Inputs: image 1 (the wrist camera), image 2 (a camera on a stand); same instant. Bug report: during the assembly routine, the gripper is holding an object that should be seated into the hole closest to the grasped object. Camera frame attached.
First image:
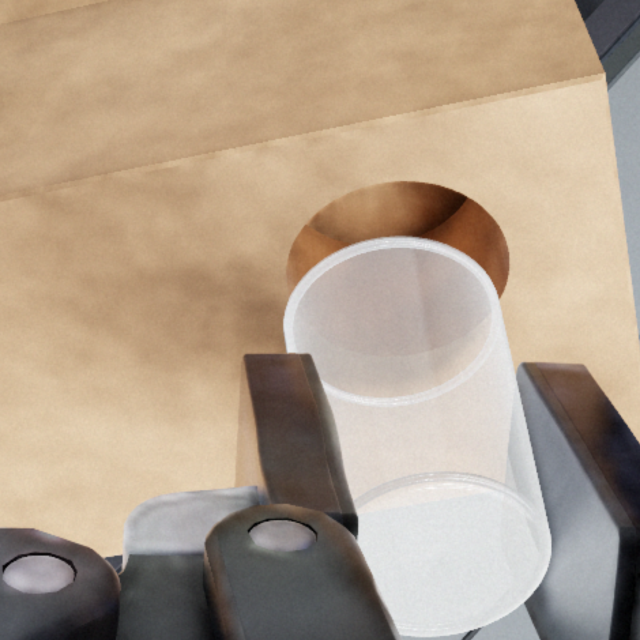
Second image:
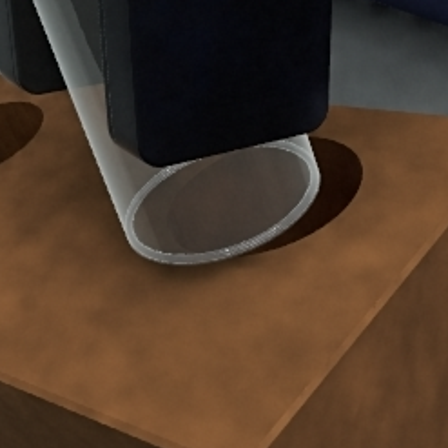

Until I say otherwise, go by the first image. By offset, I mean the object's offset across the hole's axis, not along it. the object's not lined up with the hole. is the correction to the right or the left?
to the right
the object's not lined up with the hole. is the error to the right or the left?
to the left
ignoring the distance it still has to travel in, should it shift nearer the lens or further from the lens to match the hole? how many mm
nearer the lens, 5 mm
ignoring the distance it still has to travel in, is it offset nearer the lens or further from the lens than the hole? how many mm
further from the lens, 5 mm
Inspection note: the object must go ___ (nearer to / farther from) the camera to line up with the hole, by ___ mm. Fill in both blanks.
Nearer to, 5 mm
